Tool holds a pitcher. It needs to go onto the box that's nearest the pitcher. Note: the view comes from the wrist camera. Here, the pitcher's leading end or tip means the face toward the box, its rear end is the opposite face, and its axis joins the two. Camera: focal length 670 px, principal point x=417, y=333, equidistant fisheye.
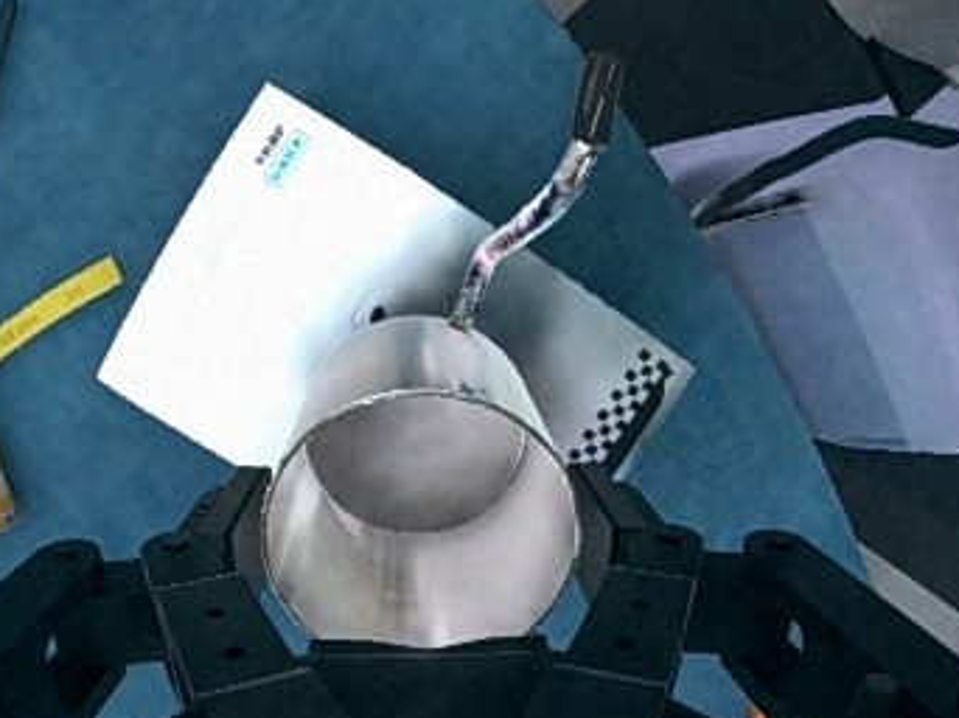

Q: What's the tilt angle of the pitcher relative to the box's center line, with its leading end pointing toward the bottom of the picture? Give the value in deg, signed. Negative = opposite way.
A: +1

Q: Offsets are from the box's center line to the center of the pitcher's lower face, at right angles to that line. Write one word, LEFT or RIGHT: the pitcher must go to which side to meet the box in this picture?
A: LEFT

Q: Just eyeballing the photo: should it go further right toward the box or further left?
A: It should go further left.

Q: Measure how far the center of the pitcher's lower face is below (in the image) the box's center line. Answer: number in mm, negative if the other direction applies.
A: +10.7

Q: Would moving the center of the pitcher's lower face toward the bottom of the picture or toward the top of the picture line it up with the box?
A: up

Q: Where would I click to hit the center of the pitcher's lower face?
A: x=416, y=429

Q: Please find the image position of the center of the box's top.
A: x=403, y=376

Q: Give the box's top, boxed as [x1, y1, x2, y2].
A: [94, 79, 698, 618]

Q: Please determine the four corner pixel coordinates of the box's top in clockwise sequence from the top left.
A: x=266, y=79, x=698, y=368, x=520, y=618, x=94, y=377

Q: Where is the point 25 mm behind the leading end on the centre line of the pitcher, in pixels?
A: x=417, y=455

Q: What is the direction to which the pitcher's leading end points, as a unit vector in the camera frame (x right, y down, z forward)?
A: [-0.01, -0.15, 0.99]

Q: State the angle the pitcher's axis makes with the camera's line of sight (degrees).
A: 17

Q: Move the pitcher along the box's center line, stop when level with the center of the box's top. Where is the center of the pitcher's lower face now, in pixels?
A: x=410, y=406

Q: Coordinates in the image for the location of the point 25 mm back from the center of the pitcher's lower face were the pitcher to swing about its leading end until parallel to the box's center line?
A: x=423, y=457
